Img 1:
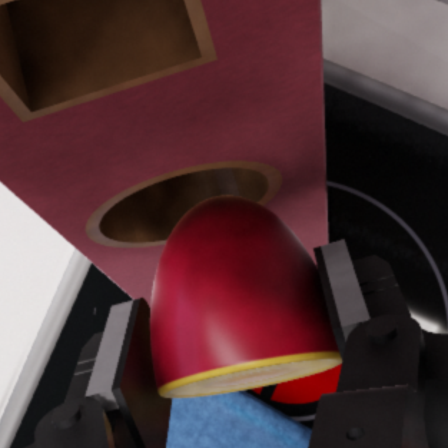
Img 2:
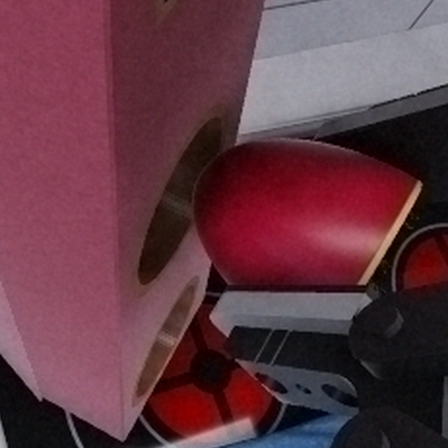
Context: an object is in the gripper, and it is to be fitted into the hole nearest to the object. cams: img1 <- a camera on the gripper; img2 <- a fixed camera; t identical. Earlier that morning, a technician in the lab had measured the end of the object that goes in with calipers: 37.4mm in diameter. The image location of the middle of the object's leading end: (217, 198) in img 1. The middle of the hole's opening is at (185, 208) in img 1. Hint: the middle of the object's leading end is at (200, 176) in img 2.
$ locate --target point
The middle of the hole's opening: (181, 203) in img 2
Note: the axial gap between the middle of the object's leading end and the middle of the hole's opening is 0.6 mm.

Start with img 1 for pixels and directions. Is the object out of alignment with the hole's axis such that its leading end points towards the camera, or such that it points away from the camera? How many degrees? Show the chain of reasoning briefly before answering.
Leading end at (217, 198)
30 mm back along its center line: (243, 333)
If it were straight, that would be at (256, 329)
The difference has a component of 0.7 px away from the camera
At about 0.89 px/mm, that's 0.7 / 0.89 = 0.8 mm
Its back end leans asin(0.8 / 30) = 2° that way, so its leading end points towards the camera
Final answer: Towards, 2°

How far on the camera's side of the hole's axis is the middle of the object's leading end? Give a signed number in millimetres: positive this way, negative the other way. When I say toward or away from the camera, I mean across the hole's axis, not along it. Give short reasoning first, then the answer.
Img 1: leading end at (217, 198), hole at (185, 208)
Img 2: leading end at (200, 176), hole at (181, 203)
Let g be the gap along the axis, d the offset away from img 1's camera, and s the offset to the right in img 1
s ≈ 7.4 mm
In img 1 it looks 0.0 mm out along the axis: 0.94 g + 0.34 d - 0.01 s = 0.0
In img 2 it looks -6.9 mm across the axis (down is positive): 0.59 d - 0.81 s = -6.9
Solving: g = 0.6 mm, d = -1.5 mm
Final answer: +1.5

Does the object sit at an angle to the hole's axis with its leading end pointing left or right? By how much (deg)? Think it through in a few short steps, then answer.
Leading end at (217, 198)
30 mm back along its center line: (243, 333)
If it were straight, that would be at (256, 329)
The difference has a component of 13.5 px left
At about 4.81 px/mm, that's 13.5 / 4.81 = 2.8 mm
Its back end leans asin(2.8 / 30) = 5° that way, so its leading end points right
Final answer: Right, 5°

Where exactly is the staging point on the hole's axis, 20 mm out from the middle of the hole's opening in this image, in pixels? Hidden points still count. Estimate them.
(209, 293)

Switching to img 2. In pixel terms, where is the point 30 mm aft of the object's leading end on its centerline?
(326, 245)

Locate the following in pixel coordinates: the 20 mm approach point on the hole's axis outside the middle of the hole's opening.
(269, 242)

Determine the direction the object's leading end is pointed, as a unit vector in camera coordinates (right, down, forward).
[-0.82, -0.50, 0.28]

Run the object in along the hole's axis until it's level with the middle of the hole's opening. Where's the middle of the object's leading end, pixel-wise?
(197, 174)

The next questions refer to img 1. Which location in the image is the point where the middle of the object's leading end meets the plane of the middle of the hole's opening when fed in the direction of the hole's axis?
(216, 196)

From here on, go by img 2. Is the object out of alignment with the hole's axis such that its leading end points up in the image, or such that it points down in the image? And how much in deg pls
Up, 5°

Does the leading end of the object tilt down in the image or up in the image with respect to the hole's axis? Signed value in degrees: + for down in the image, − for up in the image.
-5
